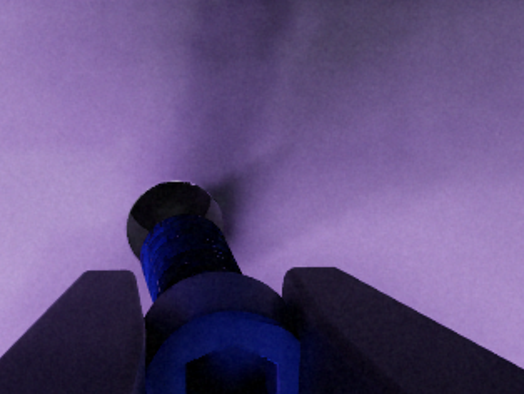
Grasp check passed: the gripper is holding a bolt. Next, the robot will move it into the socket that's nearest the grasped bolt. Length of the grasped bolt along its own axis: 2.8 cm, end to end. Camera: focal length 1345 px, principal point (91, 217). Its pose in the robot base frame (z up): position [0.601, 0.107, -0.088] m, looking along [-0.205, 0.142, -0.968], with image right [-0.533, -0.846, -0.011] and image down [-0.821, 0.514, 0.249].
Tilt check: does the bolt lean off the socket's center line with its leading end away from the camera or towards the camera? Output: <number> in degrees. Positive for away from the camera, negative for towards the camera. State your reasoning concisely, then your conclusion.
If it were straight, the bolt would be seen about 16° from end-on
It's seen about 22° from end-on
Its tail end leans 22 - 16 = 6° away from the camera, so its leading end points towards the camera
So: -6
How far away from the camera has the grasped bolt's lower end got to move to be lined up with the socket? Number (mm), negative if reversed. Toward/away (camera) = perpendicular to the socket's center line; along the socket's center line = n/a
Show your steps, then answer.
Leading end at (183, 253), socket at (175, 228)
Gap along the axis ≈ 1.2 mm
Pushed straight in, it lands at (183, 249)
Its miss has a component of 22.2 px away from the camera
Scale that way ≈ 10.18 px/mm
Offset = 22.2 / 10.18 = 2.2 mm
So: -2.2
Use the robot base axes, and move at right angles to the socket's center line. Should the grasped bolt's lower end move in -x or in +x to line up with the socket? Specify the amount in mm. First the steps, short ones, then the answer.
Move right ≈ -0.4 mm, along [-0.35, -0.94, 0.00]
Move away from the camera ≈ -2.2 mm, along [-0.94, 0.35, 0.00]
x: -0.4 × -0.35 + -2.2 × -0.94 = 2.2 mm
So: +x, 2.2 mm
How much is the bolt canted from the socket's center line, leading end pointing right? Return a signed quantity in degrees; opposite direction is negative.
-1
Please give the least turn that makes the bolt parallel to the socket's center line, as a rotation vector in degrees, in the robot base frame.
[1, 5, 0]
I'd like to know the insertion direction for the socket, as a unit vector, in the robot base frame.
[0.00, 0.00, -1.00]
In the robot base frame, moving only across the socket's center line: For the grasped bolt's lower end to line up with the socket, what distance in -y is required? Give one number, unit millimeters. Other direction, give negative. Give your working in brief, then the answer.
Move right ≈ -0.4 mm, along [-0.35, -0.94, 0.00]
Move away from the camera ≈ -2.2 mm, along [-0.94, 0.35, 0.00]
y: -0.4 × -0.94 + -2.2 × 0.35 = -0.4 mm
So: +0.4
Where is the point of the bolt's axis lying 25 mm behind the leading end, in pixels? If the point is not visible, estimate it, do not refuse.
(211, 370)
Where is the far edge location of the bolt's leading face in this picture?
(191, 293)
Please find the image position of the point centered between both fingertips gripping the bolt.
(191, 332)
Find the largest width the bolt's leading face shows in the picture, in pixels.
89 px
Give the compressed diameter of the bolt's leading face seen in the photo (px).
82 px
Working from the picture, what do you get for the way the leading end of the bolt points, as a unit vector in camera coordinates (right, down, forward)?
[-0.02, -0.33, 0.94]
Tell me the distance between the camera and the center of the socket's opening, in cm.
12.7 cm
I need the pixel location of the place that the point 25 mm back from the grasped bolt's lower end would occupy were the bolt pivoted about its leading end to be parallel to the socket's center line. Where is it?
(202, 343)
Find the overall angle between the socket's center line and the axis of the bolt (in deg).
5 deg
